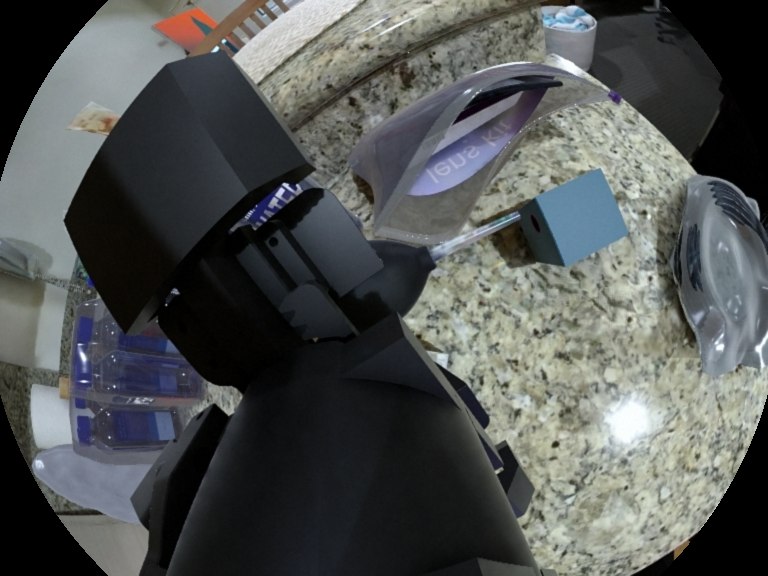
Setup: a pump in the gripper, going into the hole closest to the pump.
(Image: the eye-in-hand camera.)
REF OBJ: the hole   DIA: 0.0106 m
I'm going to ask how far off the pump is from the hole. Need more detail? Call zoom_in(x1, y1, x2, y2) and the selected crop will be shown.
zoom_in(460, 130, 570, 240)
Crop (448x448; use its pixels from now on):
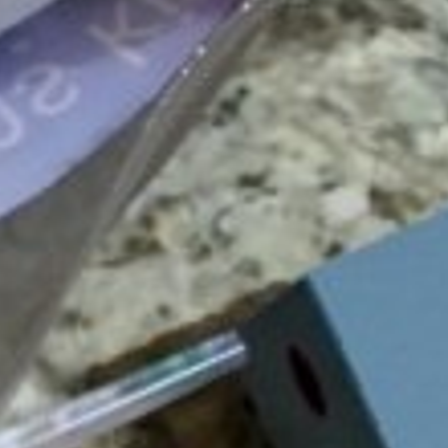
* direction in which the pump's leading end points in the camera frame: [0.86, -0.41, -0.30]
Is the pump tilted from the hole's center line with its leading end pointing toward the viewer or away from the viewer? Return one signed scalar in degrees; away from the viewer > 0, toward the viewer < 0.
+1
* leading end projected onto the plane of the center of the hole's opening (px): [288, 324]
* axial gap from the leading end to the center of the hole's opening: 7 mm
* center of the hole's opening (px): [307, 382]
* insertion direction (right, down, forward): [0.86, -0.40, -0.32]
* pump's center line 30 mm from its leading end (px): [52, 435]
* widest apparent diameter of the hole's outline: 78 px
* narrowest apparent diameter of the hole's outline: 20 px
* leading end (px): [245, 343]
